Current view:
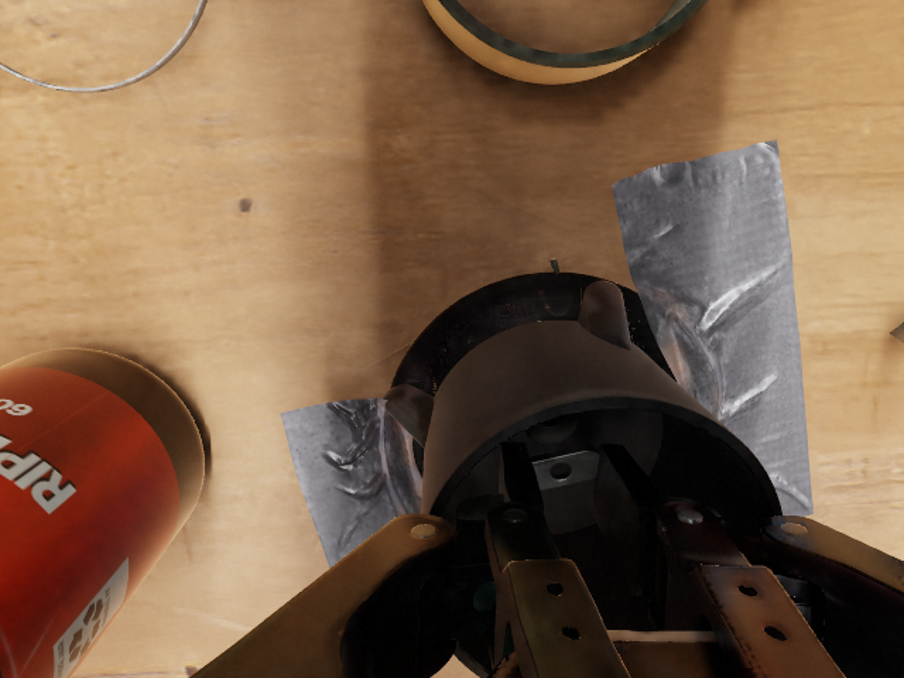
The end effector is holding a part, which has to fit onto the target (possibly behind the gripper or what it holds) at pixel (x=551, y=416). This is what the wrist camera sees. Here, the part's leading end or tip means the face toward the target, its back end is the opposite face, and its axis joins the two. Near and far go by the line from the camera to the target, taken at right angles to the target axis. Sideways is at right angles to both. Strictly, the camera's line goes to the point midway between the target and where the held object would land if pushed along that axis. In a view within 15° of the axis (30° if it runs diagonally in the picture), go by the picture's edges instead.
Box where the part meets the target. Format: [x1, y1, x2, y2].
[460, 350, 630, 520]
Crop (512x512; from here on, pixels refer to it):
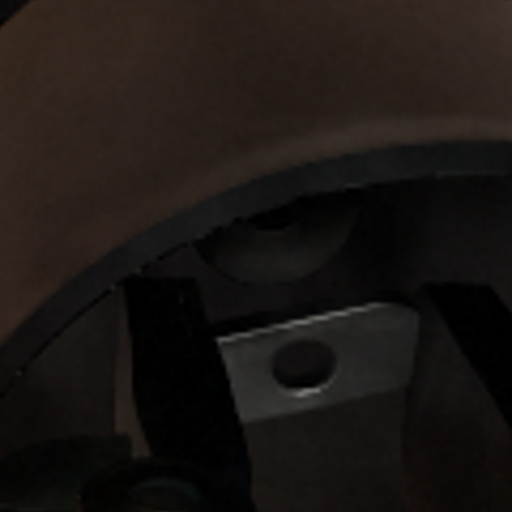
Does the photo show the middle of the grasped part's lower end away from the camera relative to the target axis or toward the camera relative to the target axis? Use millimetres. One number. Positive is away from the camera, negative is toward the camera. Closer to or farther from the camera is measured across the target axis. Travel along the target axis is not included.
+5
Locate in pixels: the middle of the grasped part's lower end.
[297, 348]
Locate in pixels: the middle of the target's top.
[274, 198]
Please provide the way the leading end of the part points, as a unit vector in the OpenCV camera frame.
[0.00, -0.36, 0.93]
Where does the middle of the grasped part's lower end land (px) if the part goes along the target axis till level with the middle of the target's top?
[259, 254]
